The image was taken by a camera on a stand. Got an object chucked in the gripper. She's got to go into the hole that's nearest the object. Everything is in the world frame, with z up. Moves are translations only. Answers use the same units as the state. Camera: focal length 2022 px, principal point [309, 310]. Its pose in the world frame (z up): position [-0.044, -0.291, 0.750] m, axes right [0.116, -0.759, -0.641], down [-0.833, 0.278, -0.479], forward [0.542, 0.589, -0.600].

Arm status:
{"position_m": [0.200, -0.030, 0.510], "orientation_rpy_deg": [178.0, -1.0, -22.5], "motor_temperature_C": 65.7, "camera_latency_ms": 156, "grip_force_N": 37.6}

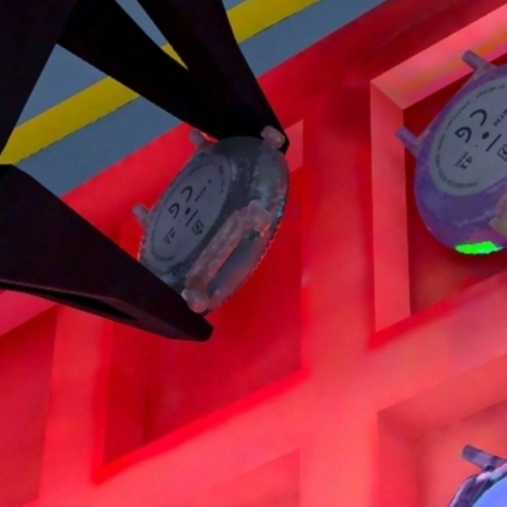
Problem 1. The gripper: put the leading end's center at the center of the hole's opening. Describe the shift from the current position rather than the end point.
[-0.008, 0.010, -0.005]
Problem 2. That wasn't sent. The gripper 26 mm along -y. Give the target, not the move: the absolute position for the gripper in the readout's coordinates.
[0.200, -0.056, 0.510]
